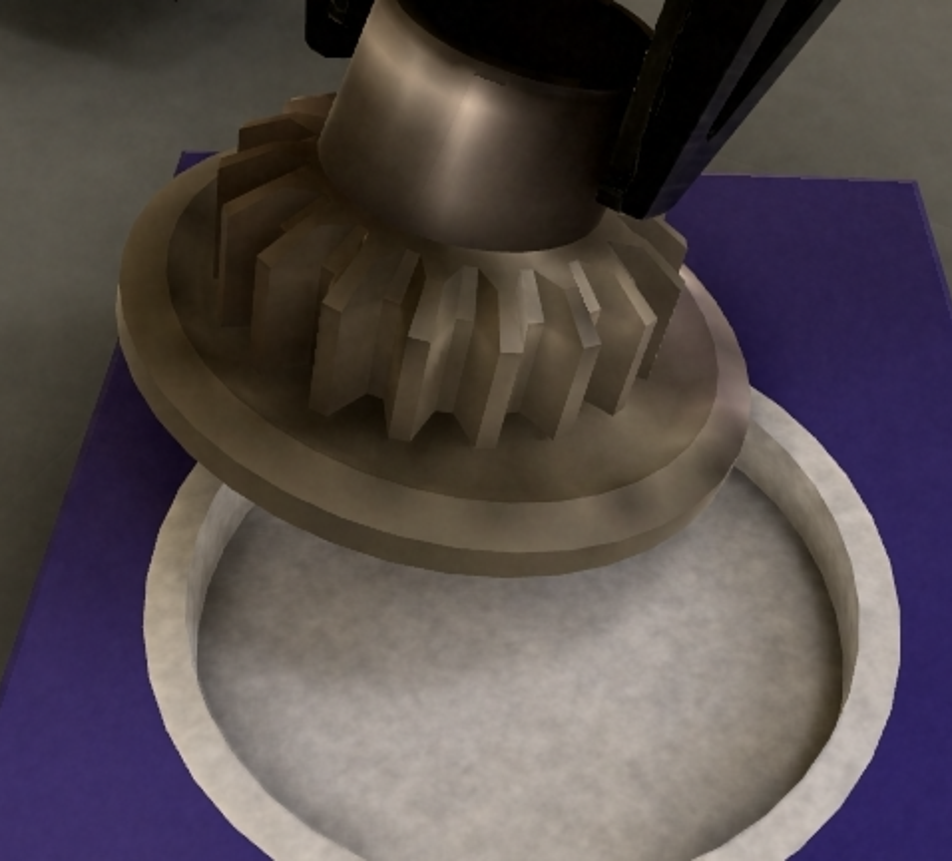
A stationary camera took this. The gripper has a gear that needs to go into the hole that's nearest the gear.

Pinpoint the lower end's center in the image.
[437, 345]
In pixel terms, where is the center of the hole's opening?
[523, 569]
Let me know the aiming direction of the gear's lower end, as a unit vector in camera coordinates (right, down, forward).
[-0.26, 0.74, 0.62]
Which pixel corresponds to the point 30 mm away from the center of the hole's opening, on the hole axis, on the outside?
[533, 386]
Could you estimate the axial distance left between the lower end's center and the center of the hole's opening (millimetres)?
13.2 mm
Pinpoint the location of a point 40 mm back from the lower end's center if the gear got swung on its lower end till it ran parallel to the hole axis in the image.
[434, 61]
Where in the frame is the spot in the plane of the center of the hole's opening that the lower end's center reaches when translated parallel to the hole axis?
[438, 420]
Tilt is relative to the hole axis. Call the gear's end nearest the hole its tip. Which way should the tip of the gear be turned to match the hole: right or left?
Right
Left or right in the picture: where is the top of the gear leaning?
Right
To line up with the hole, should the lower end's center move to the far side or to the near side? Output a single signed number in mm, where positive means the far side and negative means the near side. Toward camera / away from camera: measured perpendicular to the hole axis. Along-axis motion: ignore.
-25.2
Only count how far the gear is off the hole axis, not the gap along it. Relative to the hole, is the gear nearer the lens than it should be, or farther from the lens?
Farther
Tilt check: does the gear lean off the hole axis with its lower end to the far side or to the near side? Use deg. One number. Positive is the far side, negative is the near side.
-4
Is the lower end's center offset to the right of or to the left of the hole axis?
Left
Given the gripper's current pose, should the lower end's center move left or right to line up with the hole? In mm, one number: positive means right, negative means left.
11.0
